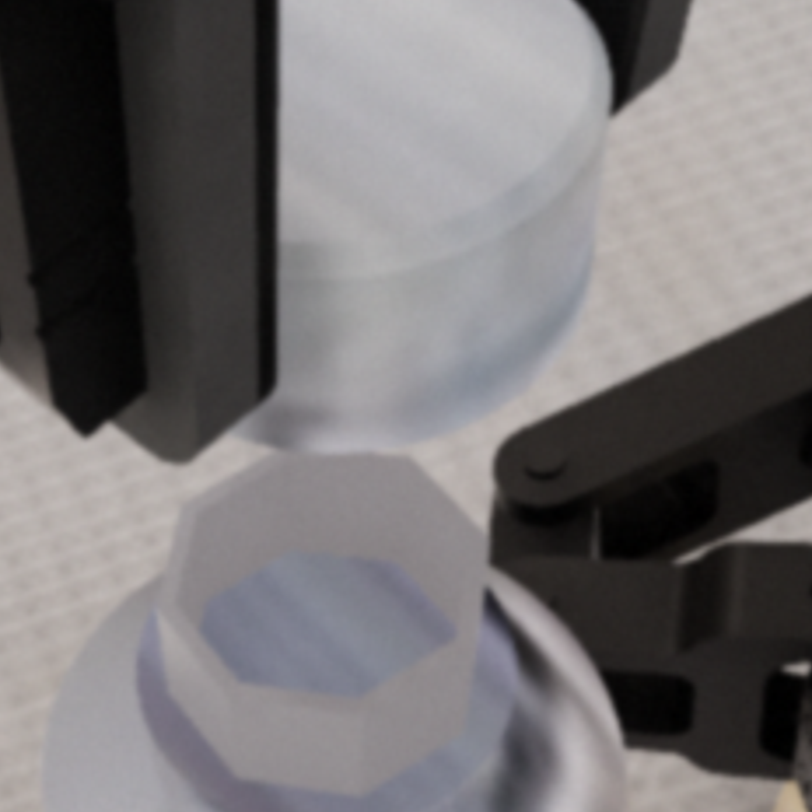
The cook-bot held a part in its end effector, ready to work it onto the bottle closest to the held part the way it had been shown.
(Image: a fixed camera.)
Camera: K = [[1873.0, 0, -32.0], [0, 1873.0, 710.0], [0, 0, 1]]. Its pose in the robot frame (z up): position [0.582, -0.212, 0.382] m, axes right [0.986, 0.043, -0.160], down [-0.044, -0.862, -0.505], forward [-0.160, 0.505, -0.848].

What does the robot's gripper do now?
Tilt the part's upper end 2.1° to the right and 2.9° toward the viewer, pivoting on its lower end. Move the part 2 mm to the left and 7 mm toward the viewer. Then slide it straight on.

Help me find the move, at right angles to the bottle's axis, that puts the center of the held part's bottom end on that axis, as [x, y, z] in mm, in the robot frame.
[-1.9, -6.5, 0.0]

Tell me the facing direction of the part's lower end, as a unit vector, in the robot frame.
[0.03, -0.05, -1.00]

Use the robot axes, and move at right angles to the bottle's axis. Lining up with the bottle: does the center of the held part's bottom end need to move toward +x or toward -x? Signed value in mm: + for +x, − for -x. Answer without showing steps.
-2

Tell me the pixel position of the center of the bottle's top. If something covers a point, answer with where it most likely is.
[323, 572]

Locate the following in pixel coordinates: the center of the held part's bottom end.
[347, 276]

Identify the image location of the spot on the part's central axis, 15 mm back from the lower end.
[340, 95]

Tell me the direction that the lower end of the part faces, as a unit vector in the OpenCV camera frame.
[0.19, 0.55, 0.81]

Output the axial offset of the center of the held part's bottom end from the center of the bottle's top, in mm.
26 mm

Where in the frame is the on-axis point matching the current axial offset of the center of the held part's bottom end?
[323, 351]

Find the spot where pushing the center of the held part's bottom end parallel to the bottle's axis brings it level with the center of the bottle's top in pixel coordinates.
[343, 503]
